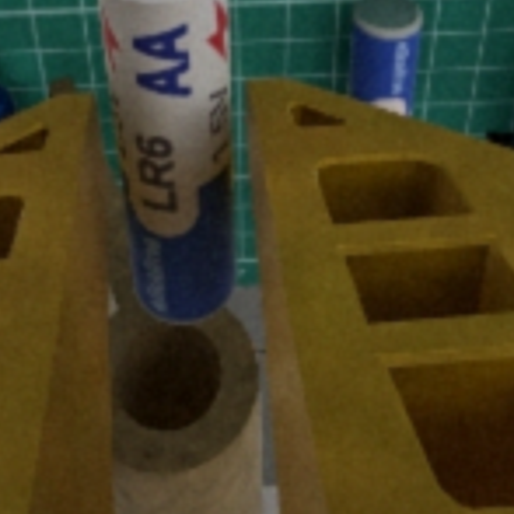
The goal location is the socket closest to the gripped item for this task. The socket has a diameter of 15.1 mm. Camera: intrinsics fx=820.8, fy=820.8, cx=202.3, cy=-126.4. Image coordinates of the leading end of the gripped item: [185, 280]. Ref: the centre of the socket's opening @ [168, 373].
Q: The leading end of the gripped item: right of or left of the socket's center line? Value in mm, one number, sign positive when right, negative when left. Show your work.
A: Leading end at [185, 280], socket at [168, 373]
Gap along the axis ≈ 23.3 mm
Pushed straight in, it lands at [195, 384]
Its miss has a component of 25.1 px right
Scale that way ≈ 7.17 px/mm
Offset = 25.1 / 7.17 = 3.5 mm
Final answer: 3.5

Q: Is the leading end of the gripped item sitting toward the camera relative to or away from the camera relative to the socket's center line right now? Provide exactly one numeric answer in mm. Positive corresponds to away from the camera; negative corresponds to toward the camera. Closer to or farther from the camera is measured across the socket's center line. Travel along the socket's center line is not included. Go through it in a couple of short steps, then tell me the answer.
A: Leading end at [185, 280], socket at [168, 373]
Gap along the axis ≈ 23.3 mm
Pushed straight in, it lands at [195, 384]
Its miss has a component of 15.5 px toward the camera
Scale that way ≈ 7.32 px/mm
Offset = 15.5 / 7.32 = 2.1 mm
Final answer: -2.1

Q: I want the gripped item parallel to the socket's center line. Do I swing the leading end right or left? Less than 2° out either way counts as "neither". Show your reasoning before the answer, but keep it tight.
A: Leading end at [185, 280]
30 mm back along its center line: [171, 103]
If it were straight, that would be at [169, 107]
The difference has a component of 2.8 px right
At about 9.36 px/mm, that's 2.8 / 9.36 = 0.3 mm
Its rear end leans asin(0.3 / 30) = 1° that way, so its leading end points left
Final answer: neither
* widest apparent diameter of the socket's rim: 112 px
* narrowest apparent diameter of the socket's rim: 104 px
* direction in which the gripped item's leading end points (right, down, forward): [0.04, 0.87, 0.48]
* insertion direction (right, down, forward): [0.05, 0.87, 0.50]
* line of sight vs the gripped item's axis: 35°
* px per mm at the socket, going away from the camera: 7.2
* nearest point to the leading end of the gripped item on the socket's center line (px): [156, 269]
